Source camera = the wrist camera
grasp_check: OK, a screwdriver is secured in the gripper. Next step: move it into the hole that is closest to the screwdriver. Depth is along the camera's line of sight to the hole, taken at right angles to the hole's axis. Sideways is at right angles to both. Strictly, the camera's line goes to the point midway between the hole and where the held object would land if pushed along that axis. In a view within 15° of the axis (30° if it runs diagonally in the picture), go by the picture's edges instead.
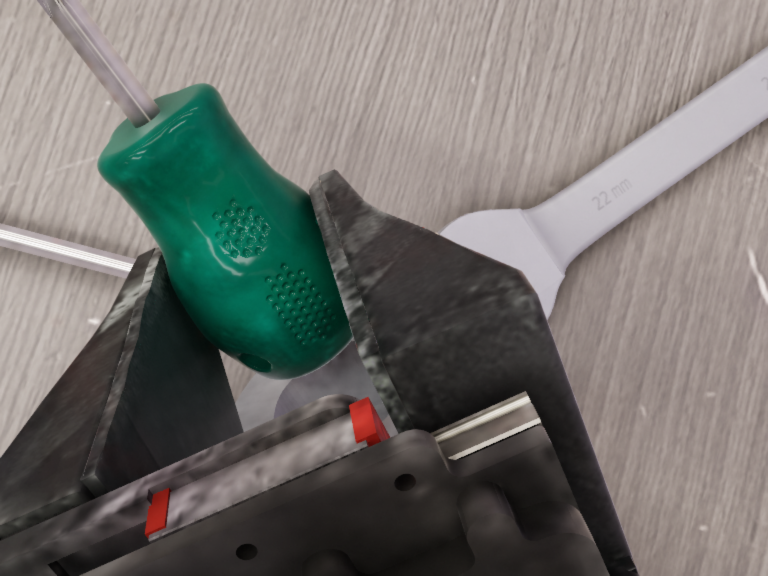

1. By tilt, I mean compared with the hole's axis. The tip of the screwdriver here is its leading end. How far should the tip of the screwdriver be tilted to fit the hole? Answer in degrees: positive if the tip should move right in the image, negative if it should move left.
-2.9°

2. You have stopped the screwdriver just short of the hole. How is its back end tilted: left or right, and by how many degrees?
Left, 2.9°

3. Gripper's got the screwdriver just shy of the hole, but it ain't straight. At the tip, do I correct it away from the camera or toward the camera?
Away

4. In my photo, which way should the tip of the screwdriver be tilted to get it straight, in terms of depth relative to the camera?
Away from the camera

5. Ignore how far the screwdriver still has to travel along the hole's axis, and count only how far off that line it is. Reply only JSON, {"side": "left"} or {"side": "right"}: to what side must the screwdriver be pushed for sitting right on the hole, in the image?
{"side": "left"}

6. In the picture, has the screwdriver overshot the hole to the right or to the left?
It has overshot to the right.

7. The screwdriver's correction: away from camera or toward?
Away from the camera.

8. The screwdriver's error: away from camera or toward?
Toward the camera.

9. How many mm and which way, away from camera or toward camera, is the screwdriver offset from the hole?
3.3 mm toward the camera.
